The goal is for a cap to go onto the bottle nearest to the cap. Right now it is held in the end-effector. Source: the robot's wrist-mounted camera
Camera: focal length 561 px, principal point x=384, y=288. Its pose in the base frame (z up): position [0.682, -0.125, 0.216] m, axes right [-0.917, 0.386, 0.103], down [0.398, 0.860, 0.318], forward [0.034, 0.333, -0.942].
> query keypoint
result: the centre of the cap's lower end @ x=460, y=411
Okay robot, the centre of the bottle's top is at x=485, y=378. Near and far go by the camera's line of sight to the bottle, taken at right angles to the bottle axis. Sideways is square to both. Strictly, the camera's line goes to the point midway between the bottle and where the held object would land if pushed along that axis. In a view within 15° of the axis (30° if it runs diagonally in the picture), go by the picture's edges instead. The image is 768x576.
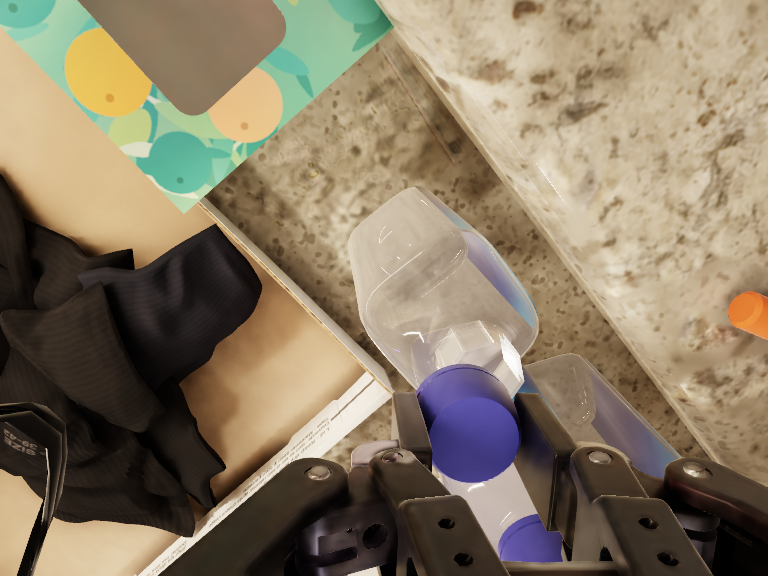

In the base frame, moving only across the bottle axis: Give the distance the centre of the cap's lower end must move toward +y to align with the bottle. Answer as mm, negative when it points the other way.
-4

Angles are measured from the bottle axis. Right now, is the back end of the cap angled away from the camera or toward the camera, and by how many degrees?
Toward the camera, 10 degrees

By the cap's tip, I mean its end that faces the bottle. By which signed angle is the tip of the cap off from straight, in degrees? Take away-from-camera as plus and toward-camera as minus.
+10°

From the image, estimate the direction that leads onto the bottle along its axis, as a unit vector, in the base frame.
[0.00, 0.00, -1.00]

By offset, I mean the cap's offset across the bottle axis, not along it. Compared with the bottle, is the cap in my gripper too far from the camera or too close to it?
It's too far from the camera.

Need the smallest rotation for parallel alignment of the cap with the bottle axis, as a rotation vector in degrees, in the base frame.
[-10, 0, 0]

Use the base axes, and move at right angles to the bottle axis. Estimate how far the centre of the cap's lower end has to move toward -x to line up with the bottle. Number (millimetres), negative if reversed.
11

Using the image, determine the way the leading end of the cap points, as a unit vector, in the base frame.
[0.00, 0.18, -0.98]
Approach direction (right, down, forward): [-0.10, -0.32, 0.94]
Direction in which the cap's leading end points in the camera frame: [-0.04, -0.16, 0.99]
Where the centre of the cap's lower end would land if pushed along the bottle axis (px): x=456, y=402
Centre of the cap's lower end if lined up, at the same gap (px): x=490, y=386
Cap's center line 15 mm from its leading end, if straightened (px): x=472, y=438
